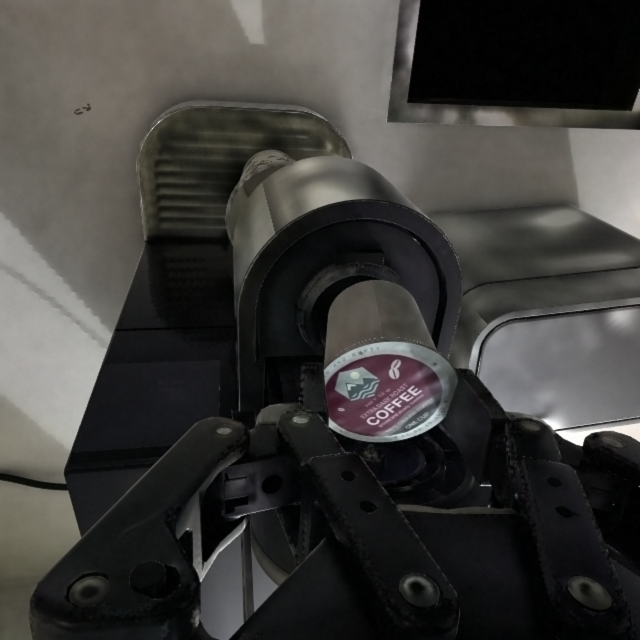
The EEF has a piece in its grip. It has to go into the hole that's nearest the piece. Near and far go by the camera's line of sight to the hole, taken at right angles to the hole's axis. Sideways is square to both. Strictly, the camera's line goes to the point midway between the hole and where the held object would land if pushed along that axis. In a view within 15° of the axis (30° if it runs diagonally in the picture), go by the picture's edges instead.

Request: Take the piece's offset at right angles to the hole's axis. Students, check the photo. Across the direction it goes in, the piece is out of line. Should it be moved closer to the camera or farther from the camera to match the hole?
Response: Farther
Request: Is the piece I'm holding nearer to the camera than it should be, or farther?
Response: It's nearer than it should be.
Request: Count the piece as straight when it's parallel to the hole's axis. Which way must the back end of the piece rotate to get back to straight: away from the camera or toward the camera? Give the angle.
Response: Toward the camera, 3°
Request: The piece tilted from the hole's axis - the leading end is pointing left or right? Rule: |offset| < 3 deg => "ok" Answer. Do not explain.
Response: Right
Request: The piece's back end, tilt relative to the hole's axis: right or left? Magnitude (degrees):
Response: Left, 11 deg
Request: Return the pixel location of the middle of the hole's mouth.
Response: (355, 316)
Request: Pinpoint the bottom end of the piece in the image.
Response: (372, 316)
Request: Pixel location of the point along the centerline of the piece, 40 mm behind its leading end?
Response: (384, 386)
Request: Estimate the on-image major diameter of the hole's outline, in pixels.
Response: 91 px
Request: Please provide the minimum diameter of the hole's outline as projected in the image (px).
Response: 75 px
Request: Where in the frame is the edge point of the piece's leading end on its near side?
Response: (356, 282)
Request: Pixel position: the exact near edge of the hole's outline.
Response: (337, 280)
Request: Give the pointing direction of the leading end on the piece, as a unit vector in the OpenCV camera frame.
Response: [-0.01, -0.62, 0.79]
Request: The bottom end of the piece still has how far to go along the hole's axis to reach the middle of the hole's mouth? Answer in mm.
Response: 38.4 mm
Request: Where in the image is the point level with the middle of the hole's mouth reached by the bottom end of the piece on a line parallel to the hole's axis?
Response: (351, 276)
